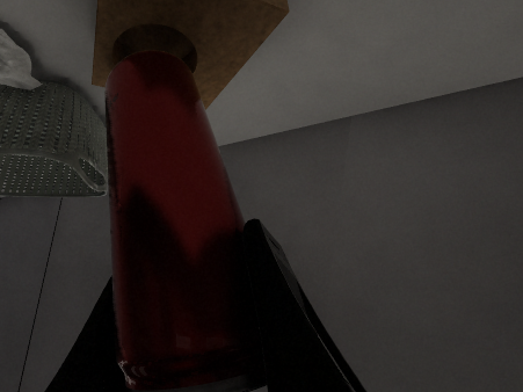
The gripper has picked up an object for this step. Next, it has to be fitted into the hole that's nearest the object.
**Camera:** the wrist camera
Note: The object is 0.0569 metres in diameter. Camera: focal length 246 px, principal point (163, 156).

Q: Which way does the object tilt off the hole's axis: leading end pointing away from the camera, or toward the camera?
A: away
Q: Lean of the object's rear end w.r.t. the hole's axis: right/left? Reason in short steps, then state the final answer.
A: Leading end at (148, 83)
50 mm back along its center line: (160, 143)
If it were straight, that would be at (142, 152)
The difference has a component of 16.9 px right
At about 1.79 px/mm, that's 16.9 / 1.79 = 9.4 mm
Its rear end leans asin(9.4 / 50) = 11° that way, so its leading end points left
Answer: right
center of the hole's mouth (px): (154, 61)
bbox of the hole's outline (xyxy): [112, 23, 197, 89]
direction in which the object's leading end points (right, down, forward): [-0.16, -0.82, 0.55]
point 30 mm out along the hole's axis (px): (151, 97)
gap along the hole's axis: 17.7 mm
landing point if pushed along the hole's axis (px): (150, 62)
